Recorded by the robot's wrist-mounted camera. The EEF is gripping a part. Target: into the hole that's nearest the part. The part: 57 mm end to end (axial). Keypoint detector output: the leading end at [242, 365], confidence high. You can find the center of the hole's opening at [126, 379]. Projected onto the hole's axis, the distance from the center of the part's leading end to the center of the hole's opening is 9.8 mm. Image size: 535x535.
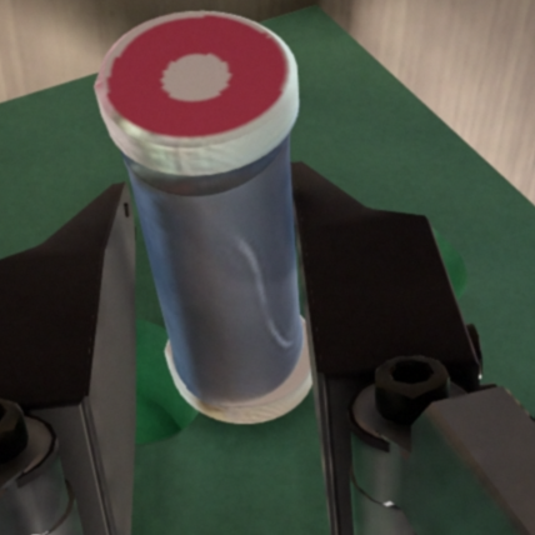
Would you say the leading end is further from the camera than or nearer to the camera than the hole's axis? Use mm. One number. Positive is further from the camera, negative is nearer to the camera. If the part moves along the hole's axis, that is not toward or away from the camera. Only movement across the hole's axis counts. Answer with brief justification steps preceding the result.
Leading end at [242, 365], hole at [126, 379]
Gap along the axis ≈ 9.8 mm
Pushed straight in, it lands at [234, 406]
Its miss has a component of 12.3 px nearer to the camera
Scale that way ≈ 5.4 px/mm
Offset = 12.3 / 5.4 = 2.3 mm
=> -2.3

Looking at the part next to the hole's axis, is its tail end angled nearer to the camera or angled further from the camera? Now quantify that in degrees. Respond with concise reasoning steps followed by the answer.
If it were straight, the part would be seen about 39° from end-on
It's seen about 33° from end-on
Its tail end leans 39 - 33 = 6° nearer to the camera, so its leading end points further from the camera
=> 6 deg nearer

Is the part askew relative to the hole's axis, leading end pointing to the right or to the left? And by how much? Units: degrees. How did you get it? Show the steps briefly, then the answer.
Leading end at [242, 365]
50 mm back along its center line: [214, 110]
If it were straight, that would be at [298, 82]
The difference has a component of 80.3 px to the left
At about 9.35 px/mm, that's 80.3 / 9.35 = 8.6 mm
Its tail end leans asin(8.6 / 50) = 10° that way, so its leading end points to the right
=> 10 deg right

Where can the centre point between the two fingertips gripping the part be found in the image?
[215, 200]

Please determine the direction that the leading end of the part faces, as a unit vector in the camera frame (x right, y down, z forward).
[0.10, 0.57, 0.82]

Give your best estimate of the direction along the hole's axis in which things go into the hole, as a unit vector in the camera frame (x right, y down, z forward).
[-0.08, 0.64, 0.77]

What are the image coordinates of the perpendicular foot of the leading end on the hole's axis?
[129, 338]
